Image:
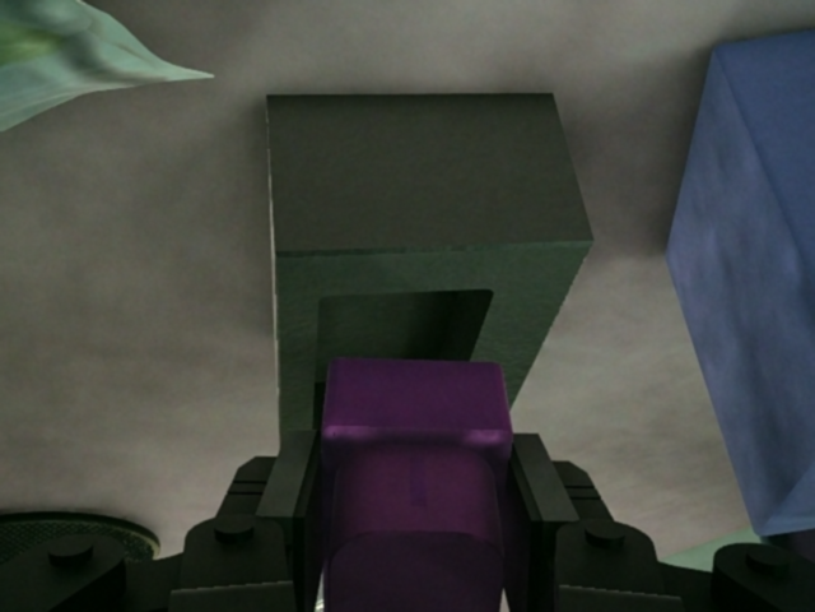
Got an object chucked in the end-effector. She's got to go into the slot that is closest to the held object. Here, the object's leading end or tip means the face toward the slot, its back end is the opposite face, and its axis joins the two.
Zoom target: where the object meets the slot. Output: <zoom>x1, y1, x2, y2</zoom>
<zoom>250, 152, 710, 612</zoom>
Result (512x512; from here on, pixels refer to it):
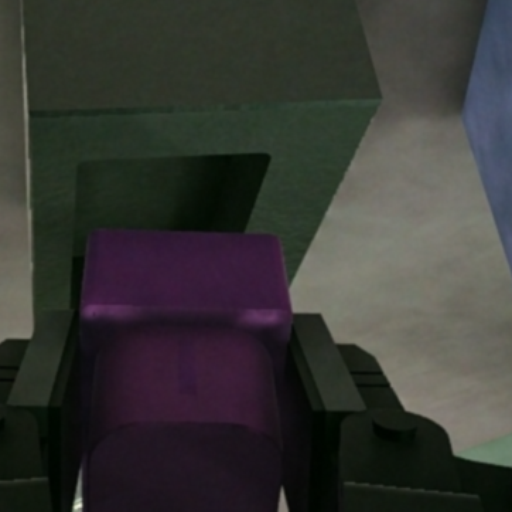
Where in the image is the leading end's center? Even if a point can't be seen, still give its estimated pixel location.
(176, 380)
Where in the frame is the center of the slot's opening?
(157, 250)
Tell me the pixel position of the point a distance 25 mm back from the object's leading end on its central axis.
(177, 500)
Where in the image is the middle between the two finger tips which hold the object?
(180, 386)
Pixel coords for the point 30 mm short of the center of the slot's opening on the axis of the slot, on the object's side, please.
(176, 409)
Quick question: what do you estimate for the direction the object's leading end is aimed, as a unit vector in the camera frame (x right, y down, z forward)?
[-0.01, -0.53, 0.85]
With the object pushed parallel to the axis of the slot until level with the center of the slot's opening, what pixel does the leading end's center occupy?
(159, 250)
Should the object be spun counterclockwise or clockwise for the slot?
Clockwise
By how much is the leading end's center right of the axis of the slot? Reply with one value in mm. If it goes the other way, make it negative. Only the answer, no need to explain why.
0.5
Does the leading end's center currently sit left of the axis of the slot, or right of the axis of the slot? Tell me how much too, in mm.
Right, 0.5 mm
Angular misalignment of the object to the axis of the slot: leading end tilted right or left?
Right
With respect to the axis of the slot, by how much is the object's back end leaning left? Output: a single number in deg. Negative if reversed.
5
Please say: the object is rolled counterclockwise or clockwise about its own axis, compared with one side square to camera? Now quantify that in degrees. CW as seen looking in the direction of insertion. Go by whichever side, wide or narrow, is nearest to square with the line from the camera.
Clockwise, 3°
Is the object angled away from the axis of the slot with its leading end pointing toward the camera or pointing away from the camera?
Away
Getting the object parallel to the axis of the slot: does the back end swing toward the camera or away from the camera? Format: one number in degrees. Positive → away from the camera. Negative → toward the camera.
27
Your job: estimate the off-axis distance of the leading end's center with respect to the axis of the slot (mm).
0.5 mm
